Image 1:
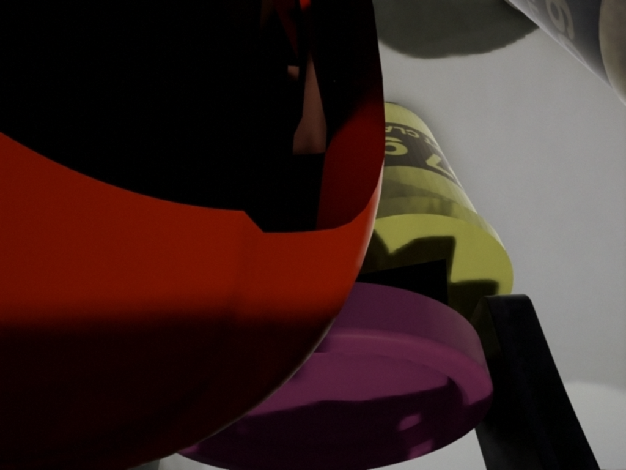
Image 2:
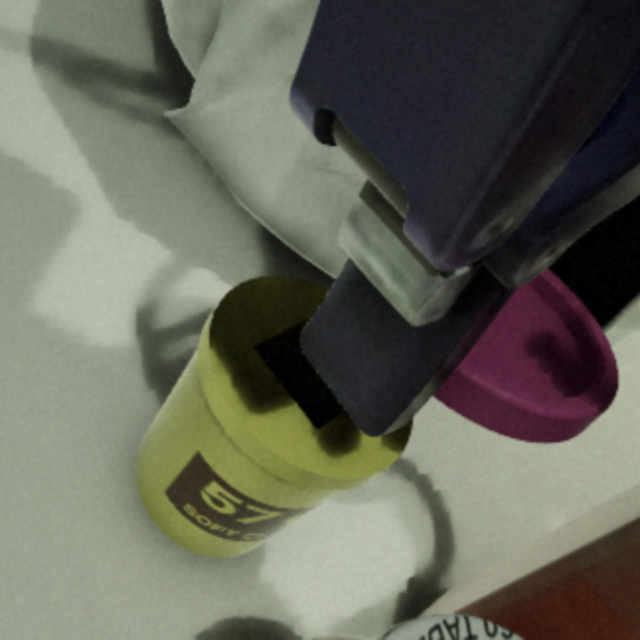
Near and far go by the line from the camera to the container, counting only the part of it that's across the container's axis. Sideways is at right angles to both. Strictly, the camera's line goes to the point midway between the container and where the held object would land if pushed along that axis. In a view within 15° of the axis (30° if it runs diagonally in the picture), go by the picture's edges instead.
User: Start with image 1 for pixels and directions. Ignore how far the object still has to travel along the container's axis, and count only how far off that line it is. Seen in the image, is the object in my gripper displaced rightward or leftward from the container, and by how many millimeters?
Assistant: Leftward, 16.4 mm
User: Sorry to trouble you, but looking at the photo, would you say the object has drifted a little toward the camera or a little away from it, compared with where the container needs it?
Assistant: toward
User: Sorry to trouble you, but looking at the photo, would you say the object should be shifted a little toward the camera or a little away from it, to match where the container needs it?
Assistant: away
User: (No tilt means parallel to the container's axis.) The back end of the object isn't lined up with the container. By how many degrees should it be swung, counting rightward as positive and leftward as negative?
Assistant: +2°
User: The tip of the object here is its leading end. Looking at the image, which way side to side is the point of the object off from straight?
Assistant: Right
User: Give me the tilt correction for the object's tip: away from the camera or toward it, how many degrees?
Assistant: Away from the camera, 8°
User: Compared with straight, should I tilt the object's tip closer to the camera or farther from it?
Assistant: Farther from the camera.
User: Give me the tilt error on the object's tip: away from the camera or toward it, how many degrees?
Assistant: Toward the camera, 8°
